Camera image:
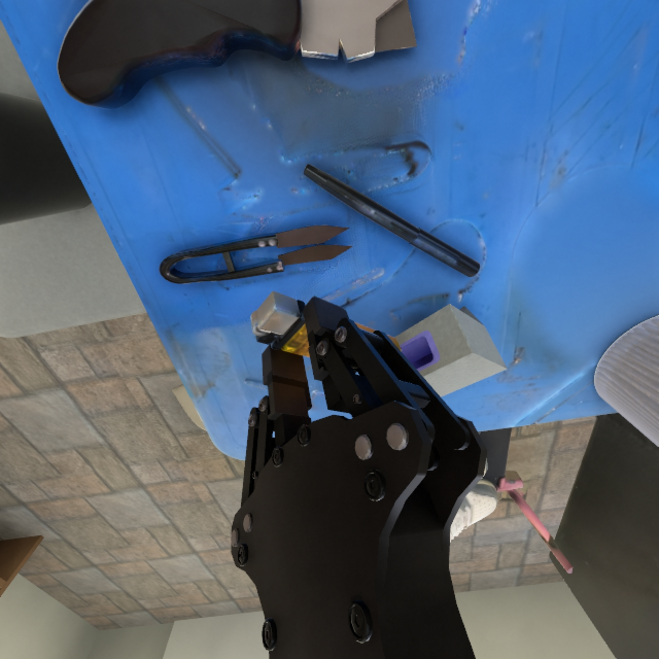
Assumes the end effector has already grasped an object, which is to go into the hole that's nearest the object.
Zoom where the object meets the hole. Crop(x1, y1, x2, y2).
crop(240, 210, 460, 430)
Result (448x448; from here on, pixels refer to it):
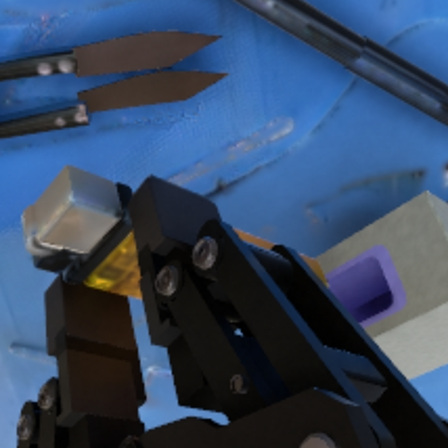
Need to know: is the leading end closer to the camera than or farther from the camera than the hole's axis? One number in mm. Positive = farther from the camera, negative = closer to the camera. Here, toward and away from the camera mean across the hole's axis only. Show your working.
Leading end at [295, 296], hole at [341, 301]
Gap along the axis ≈ 8.5 mm
Pushed straight in, it lands at [313, 302]
Its miss has a component of 27.0 px farther from the camera
Scale that way ≈ 2.96 px/mm
Offset = 27.0 / 2.96 = 9.1 mm
=> +9.1
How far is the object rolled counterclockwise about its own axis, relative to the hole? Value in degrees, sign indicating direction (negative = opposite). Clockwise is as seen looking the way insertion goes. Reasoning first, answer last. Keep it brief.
Across its leading end, its midline runs from [266, 318] to [326, 273]
Matched to the hole, that would run from [265, 314] to [327, 277]
So it's rolled about 6° counterclockwise
=> +6
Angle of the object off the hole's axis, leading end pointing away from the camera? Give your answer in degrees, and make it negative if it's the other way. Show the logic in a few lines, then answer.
If it were straight, the object would be seen about 38° from end-on
It's seen about 40° from end-on
Its tail end leans 40 - 38 = 2° farther from the camera, so its leading end points closer to the camera
=> -2
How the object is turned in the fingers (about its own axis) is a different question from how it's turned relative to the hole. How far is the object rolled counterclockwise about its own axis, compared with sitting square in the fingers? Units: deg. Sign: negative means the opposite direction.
-2
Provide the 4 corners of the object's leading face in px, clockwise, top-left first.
[261, 303], [319, 258], [333, 289], [272, 333]
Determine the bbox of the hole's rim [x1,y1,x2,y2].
[294, 252, 396, 348]
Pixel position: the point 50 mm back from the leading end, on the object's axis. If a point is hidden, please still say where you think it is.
[159, 254]
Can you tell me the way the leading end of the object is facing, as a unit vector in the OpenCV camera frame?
[0.74, 0.25, 0.63]
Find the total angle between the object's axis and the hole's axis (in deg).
2°
